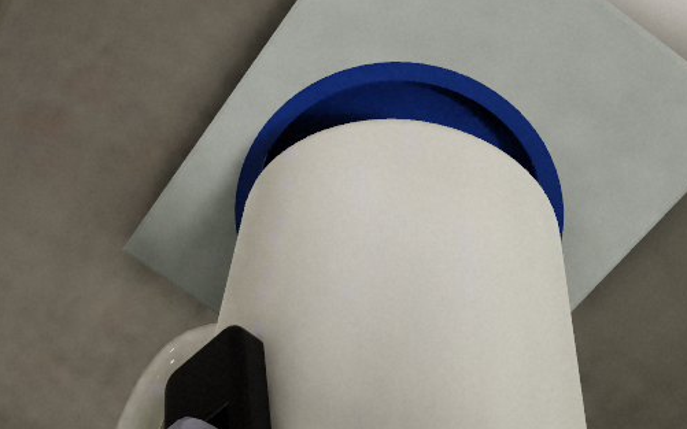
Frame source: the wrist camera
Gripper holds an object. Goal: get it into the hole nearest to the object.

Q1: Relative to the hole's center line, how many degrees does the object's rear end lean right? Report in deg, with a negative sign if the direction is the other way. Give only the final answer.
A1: -3
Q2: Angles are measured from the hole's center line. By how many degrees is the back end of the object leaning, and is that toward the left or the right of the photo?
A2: 3°, toward the left.
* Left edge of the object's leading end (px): (253, 222)
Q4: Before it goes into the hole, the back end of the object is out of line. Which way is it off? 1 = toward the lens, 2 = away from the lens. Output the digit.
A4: 2
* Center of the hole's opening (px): (395, 221)
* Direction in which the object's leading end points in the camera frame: [0.15, -0.65, 0.75]
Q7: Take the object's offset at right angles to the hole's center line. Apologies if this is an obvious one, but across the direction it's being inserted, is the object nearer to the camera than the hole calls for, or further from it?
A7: nearer
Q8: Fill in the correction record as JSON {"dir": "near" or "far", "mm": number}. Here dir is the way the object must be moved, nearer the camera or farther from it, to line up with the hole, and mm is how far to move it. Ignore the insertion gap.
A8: {"dir": "far", "mm": 4.5}
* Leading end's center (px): (397, 231)
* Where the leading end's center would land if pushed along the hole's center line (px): (398, 207)
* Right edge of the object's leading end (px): (549, 241)
